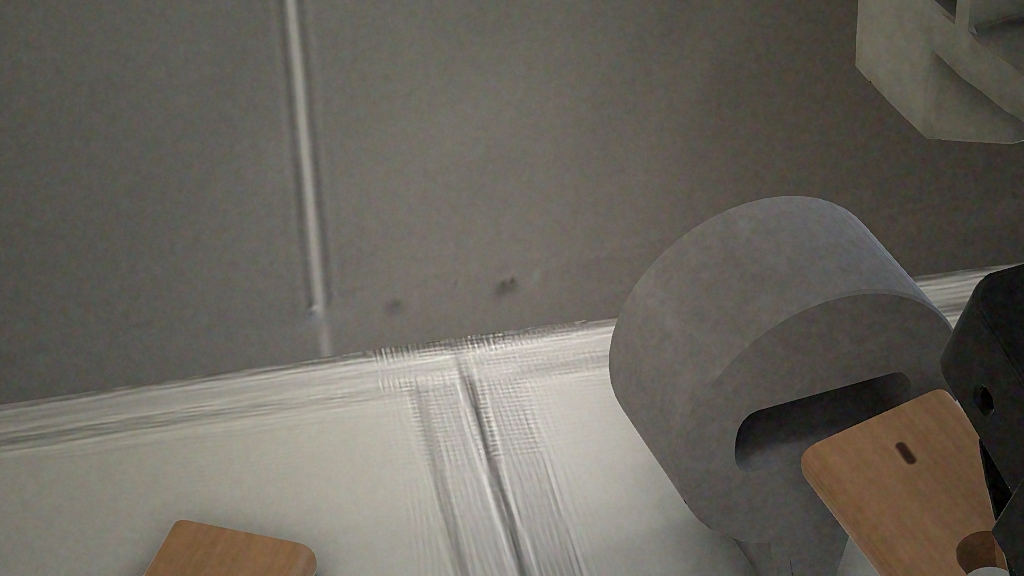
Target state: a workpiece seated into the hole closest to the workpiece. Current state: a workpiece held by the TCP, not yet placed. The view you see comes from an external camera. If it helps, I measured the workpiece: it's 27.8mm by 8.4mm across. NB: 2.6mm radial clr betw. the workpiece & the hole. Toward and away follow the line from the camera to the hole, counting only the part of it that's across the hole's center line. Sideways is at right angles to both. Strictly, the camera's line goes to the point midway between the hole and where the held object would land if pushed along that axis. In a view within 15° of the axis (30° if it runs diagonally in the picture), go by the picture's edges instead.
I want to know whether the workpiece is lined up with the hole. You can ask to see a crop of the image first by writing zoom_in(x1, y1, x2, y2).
zoom_in(634, 186, 1024, 576)
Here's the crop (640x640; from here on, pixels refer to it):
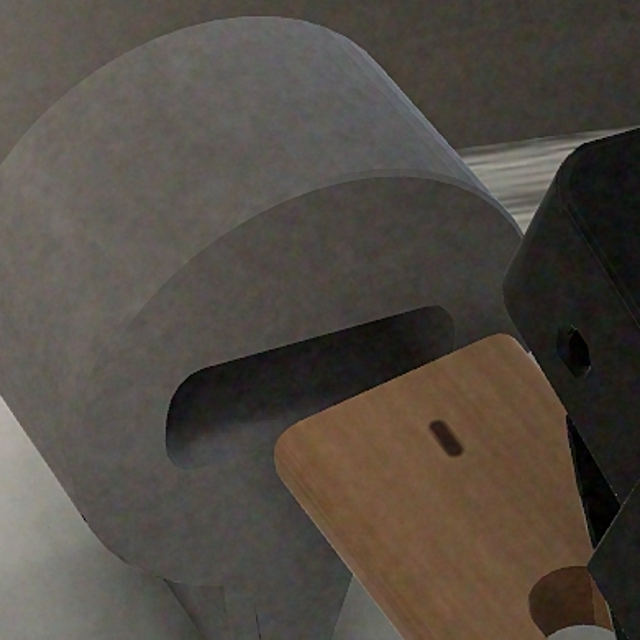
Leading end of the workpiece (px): (397, 408)
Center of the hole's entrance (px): (311, 387)
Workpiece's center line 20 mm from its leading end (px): (498, 532)
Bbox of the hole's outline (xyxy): [165, 306, 454, 468]
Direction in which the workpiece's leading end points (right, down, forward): [-0.37, -0.55, 0.75]
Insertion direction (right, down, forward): [-0.37, -0.57, 0.74]
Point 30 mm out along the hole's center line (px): (457, 576)
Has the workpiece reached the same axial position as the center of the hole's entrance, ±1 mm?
No
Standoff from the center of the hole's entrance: 9 mm
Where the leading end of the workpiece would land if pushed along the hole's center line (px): (356, 356)
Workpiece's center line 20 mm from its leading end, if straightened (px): (498, 534)
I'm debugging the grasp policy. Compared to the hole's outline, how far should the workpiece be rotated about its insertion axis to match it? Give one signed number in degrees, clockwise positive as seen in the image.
11°
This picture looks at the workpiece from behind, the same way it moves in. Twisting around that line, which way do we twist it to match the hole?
Clockwise.
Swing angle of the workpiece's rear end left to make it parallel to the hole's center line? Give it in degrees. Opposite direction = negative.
+1
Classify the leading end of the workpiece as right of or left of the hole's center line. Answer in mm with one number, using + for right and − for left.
+6
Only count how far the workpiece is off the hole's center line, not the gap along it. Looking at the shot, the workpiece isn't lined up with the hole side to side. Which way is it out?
Right
